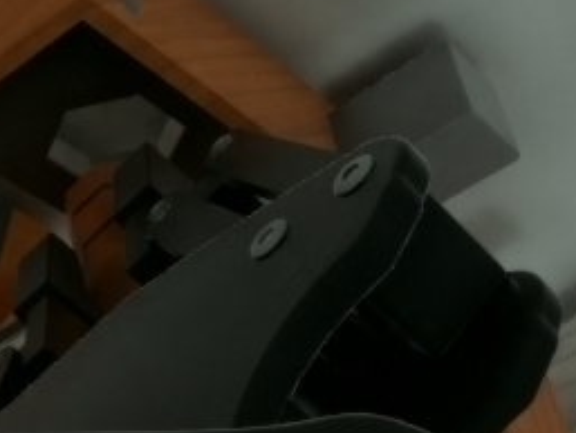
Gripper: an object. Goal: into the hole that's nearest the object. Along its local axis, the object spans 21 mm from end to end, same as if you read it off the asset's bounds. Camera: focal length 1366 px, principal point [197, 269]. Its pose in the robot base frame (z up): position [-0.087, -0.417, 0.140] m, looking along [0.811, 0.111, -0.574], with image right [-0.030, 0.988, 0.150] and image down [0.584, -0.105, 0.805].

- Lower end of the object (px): [115, 202]
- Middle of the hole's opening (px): [115, 143]
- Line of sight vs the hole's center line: 49°
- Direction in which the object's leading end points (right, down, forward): [-0.24, -0.59, 0.77]
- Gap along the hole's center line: 2.5 mm
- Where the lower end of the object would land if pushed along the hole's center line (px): [113, 189]

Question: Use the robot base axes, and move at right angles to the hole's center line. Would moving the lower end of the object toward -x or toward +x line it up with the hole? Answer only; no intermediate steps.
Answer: -x

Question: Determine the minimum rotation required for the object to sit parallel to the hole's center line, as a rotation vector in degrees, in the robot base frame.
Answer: [5, 17, 0]

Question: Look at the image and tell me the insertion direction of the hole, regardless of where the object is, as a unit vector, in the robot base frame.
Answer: [0.00, 0.00, -1.00]

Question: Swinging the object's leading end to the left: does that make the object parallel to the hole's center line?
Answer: No

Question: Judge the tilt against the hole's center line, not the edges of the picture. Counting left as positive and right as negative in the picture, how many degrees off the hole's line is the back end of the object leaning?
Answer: -6°

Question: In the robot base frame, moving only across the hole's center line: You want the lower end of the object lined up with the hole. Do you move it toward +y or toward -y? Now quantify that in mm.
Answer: +y, 0.5 mm

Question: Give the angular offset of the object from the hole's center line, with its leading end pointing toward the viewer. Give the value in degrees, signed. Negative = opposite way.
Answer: -17

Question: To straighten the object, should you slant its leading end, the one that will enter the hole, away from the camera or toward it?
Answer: toward

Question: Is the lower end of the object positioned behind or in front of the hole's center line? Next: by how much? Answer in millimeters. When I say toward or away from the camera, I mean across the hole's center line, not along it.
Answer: Behind, 10.2 mm

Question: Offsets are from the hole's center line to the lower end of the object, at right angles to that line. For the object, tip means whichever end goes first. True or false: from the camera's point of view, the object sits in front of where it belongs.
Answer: False
